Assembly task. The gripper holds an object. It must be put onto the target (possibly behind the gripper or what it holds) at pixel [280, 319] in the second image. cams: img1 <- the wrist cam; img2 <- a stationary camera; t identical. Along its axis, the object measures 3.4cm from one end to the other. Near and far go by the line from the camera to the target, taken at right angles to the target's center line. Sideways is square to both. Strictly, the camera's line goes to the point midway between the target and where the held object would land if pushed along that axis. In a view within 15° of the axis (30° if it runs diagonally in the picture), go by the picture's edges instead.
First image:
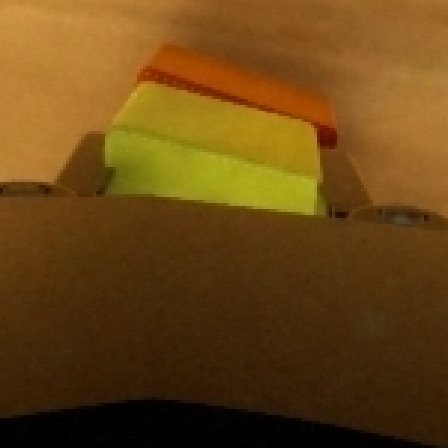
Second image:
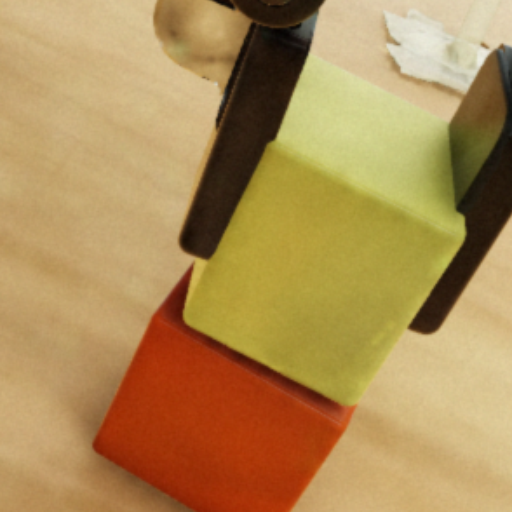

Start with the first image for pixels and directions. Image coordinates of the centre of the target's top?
x=212, y=182
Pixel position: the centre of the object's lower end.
x=221, y=189
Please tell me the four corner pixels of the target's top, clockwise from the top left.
x=141, y=63, x=342, y=132, x=281, y=298, x=86, y=230
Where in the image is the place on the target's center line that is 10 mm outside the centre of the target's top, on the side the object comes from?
x=208, y=198
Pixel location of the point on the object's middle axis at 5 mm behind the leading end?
x=219, y=198
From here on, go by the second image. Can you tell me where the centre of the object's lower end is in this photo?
x=275, y=306
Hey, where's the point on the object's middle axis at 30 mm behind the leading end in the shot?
x=356, y=155
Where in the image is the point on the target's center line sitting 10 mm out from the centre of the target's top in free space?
x=306, y=274
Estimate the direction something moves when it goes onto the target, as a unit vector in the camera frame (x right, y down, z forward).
[-0.36, 0.70, 0.61]
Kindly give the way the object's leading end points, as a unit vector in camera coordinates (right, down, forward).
[-0.35, 0.72, 0.60]
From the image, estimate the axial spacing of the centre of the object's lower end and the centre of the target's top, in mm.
1 mm
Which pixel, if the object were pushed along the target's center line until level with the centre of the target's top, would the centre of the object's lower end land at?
x=271, y=313
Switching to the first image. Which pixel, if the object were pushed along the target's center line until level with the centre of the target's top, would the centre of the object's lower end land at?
x=221, y=187
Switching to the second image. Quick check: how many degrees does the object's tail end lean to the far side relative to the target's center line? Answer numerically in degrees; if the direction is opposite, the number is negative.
1
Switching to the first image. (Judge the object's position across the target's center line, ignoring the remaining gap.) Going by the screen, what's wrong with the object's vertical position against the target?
It's low
